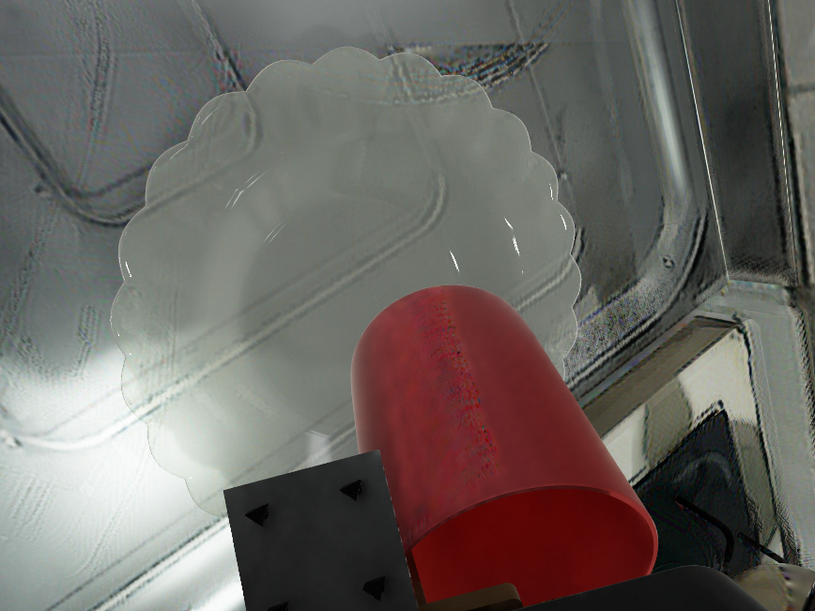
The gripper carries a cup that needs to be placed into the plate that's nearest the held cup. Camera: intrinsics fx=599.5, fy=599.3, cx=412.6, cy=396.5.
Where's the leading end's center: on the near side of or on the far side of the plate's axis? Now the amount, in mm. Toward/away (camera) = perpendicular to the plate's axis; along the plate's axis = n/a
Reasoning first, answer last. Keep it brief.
Leading end at [441, 364], plate at [388, 328]
Gap along the axis ≈ 34.3 mm
Pushed straight in, it lands at [404, 347]
Its miss has a component of 22.2 px to the far side
Scale that way ≈ 1.97 px/mm
Offset = 22.2 / 1.97 = 11.3 mm
So: 11.3 mm to the far side
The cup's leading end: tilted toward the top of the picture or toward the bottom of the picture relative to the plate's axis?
up
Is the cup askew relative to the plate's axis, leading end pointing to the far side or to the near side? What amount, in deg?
6 deg to the far side
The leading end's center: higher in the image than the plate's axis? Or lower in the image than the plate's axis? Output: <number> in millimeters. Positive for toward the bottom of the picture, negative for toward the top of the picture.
+4.8
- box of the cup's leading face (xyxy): [351, 283, 529, 432]
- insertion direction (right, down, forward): [-0.46, -0.27, 0.85]
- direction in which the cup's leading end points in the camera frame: [-0.17, -0.60, 0.78]
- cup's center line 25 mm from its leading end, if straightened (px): [475, 380]
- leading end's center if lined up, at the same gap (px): [425, 343]
